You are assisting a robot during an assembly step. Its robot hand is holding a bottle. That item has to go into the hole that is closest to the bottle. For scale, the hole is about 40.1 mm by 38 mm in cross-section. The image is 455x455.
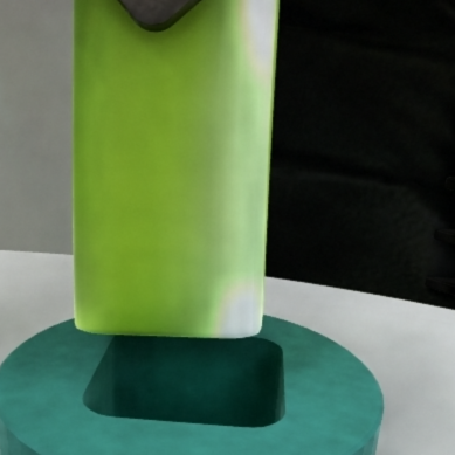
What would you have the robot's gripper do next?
Swing the bottle's rear end 12° closer to the camera, pivoting on its bottom. Shift the bottle 3.5 mm right and 11.8 mm closer to the camera. Then slide it straight in.
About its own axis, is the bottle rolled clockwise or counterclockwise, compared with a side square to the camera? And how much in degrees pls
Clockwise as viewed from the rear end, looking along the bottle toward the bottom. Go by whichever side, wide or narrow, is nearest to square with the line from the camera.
Clockwise, 8°
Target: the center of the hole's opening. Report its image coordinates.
(191, 371)
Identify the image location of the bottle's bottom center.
(177, 319)
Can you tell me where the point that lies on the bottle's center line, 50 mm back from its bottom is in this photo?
(179, 73)
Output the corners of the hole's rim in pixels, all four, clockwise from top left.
(118, 326), (281, 339), (288, 431), (73, 413)
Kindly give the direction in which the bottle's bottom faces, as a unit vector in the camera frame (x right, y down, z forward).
[-0.02, 0.98, 0.20]
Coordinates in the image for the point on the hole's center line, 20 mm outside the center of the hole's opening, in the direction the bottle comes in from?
(196, 277)
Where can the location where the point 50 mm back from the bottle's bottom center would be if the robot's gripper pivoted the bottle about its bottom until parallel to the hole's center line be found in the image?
(186, 69)
